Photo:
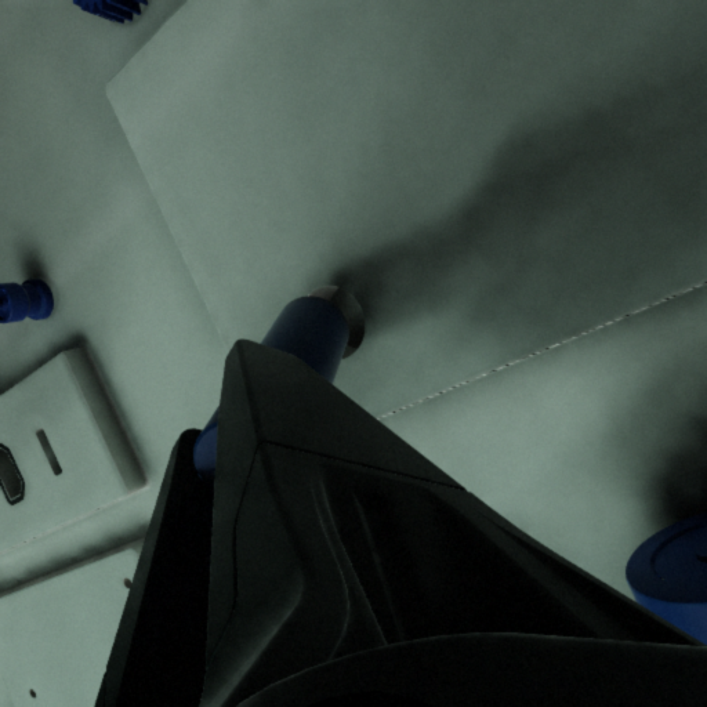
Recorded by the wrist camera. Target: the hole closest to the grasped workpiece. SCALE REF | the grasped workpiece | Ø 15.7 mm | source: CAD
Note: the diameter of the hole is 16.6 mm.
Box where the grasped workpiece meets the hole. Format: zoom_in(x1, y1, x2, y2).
zoom_in(250, 220, 410, 380)
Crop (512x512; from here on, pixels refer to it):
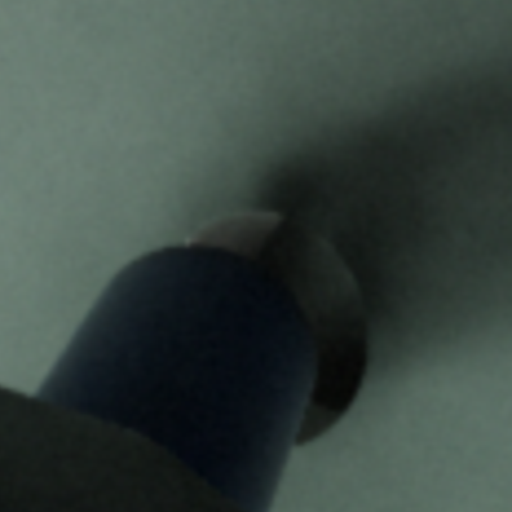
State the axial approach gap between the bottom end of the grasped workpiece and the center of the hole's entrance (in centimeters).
0.80 cm
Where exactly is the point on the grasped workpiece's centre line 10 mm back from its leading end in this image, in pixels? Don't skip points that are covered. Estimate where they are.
(171, 415)
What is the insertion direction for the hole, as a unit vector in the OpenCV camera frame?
[0.45, -0.19, 0.87]
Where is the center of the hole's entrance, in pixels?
(259, 331)
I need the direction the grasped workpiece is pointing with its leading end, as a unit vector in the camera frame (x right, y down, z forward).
[0.14, -0.43, 0.89]
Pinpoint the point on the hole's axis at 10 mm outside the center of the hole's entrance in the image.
(187, 353)
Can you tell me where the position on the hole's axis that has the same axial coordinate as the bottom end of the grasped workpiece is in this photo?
(202, 349)
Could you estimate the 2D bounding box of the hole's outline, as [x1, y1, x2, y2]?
[159, 212, 366, 447]
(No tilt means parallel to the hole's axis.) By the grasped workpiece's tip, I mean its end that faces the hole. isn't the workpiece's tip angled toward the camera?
no
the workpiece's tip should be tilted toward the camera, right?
yes
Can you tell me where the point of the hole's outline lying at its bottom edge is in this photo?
(294, 445)
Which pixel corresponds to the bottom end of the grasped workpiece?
(202, 351)
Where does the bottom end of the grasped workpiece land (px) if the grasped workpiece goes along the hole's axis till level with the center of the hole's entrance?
(259, 334)
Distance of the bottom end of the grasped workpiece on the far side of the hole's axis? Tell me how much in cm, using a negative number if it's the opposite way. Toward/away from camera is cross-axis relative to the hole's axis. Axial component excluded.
+0.01
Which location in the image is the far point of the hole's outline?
(164, 360)
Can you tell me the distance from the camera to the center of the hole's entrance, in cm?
13.6 cm
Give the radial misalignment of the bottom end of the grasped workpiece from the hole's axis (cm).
0.02 cm
